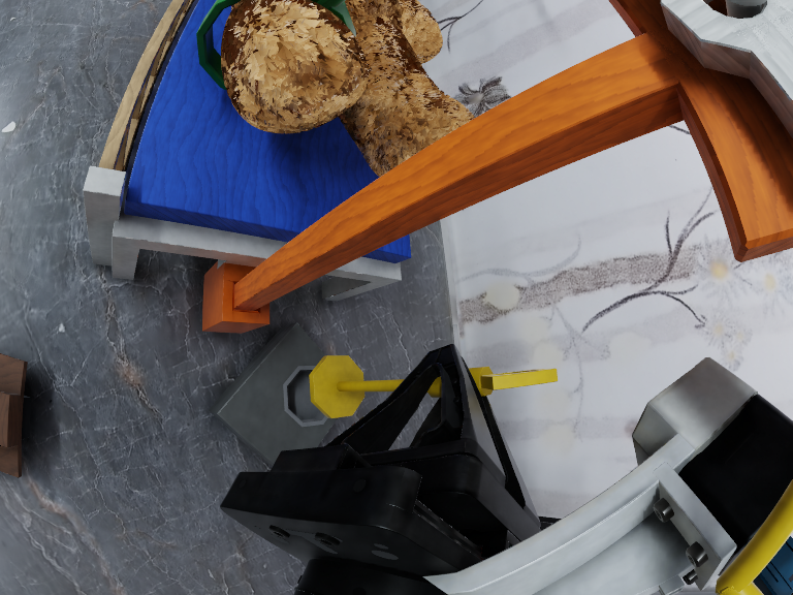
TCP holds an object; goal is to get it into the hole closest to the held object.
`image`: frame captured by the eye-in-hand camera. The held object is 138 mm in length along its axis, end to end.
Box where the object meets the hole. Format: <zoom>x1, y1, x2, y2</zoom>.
<zoom>210, 235, 570, 595</zoom>
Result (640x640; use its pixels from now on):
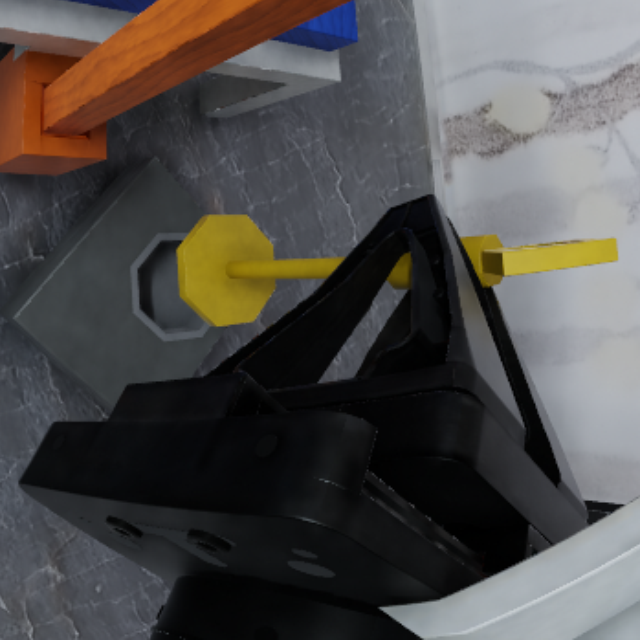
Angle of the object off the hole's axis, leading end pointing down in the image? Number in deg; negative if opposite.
0
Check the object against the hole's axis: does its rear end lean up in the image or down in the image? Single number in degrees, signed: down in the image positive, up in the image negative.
0
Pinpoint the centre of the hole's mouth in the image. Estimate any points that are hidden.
[180, 286]
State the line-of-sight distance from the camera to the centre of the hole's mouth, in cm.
27.6 cm
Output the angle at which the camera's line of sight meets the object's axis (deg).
35
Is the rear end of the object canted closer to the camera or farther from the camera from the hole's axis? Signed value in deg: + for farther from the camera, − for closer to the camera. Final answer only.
1
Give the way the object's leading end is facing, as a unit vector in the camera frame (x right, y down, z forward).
[-0.70, 0.19, 0.69]
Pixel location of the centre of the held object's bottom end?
[224, 269]
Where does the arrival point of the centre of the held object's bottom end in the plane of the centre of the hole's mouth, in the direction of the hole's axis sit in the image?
[156, 268]
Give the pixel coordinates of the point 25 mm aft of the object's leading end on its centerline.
[269, 269]
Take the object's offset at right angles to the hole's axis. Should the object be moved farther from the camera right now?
Yes
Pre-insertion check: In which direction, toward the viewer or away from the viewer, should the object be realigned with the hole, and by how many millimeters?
Away from the viewer, 12 mm
